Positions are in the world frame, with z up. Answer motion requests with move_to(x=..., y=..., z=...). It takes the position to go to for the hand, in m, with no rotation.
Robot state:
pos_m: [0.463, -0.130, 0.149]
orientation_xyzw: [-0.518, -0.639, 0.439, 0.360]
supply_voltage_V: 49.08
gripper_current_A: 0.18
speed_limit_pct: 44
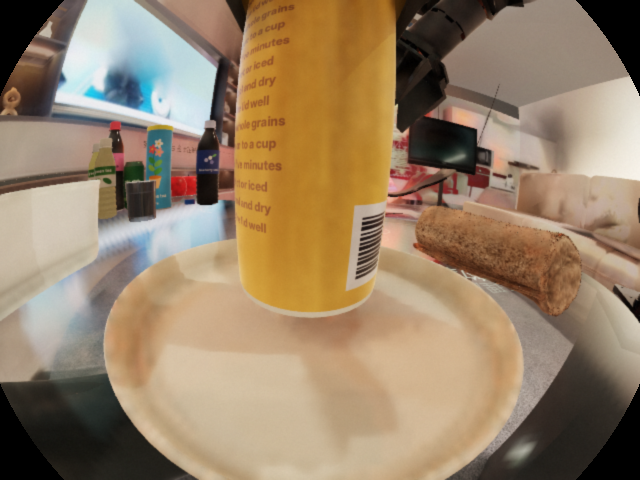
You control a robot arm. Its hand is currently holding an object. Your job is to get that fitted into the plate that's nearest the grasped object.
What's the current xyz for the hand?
[0.463, -0.130, 0.149]
